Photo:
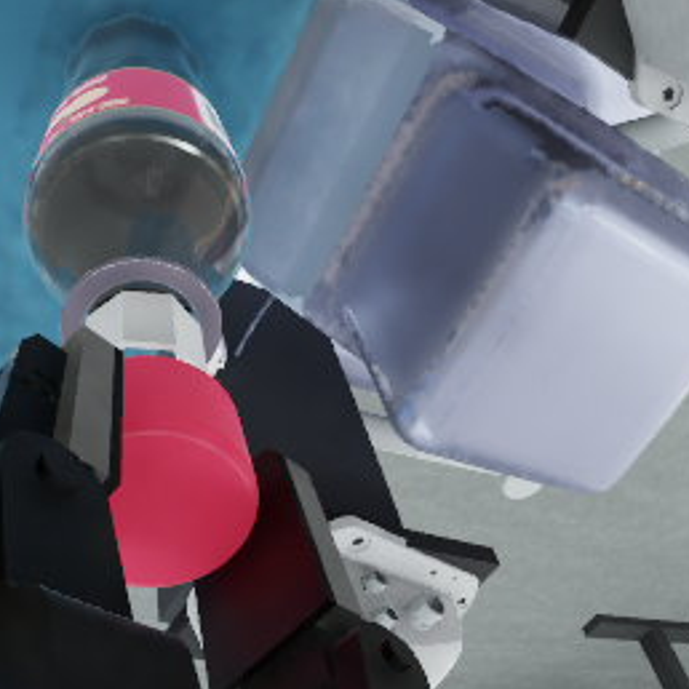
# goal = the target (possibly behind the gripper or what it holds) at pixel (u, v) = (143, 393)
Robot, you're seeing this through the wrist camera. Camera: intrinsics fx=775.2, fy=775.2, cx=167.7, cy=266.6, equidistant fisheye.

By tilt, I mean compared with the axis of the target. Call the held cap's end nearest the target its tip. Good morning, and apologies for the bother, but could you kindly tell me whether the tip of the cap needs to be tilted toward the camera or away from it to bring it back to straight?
Toward
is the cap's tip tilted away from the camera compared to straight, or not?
yes
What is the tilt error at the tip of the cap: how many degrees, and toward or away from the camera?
10° away from the camera
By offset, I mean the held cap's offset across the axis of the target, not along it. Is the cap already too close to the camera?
Yes
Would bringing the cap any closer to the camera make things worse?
Yes
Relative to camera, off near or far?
Near
